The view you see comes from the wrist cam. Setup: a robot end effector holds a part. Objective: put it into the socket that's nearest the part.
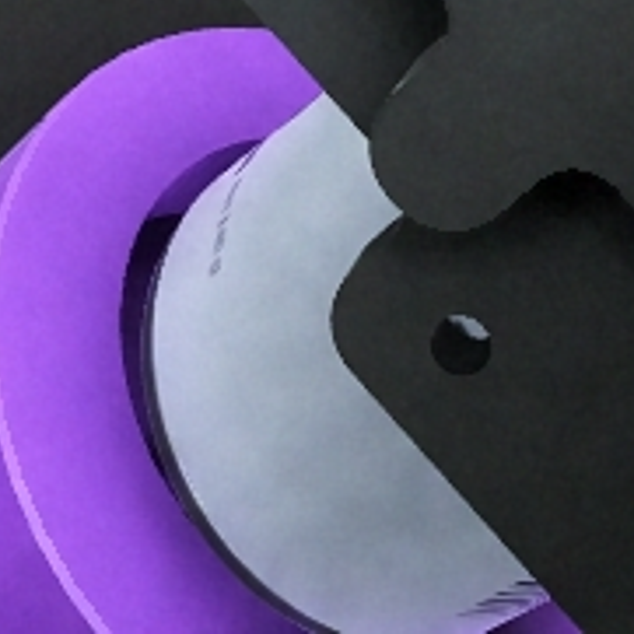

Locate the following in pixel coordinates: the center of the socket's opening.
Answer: (343, 366)

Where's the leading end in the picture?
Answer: (353, 394)

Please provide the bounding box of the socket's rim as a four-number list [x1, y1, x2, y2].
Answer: [120, 137, 542, 628]

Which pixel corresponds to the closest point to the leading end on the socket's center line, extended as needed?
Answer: (359, 354)

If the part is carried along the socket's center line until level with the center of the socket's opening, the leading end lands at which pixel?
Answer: (336, 406)

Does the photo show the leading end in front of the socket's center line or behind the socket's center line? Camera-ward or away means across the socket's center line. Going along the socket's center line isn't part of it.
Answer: in front

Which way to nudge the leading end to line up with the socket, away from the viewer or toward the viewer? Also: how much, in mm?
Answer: 3.8 mm away

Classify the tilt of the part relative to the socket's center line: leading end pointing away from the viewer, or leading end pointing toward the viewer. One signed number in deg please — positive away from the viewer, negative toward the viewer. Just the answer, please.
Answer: -1

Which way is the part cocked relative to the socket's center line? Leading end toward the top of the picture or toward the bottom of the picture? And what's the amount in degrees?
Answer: 1° up

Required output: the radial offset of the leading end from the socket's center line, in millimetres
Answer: 4.8

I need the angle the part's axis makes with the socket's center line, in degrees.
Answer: 1
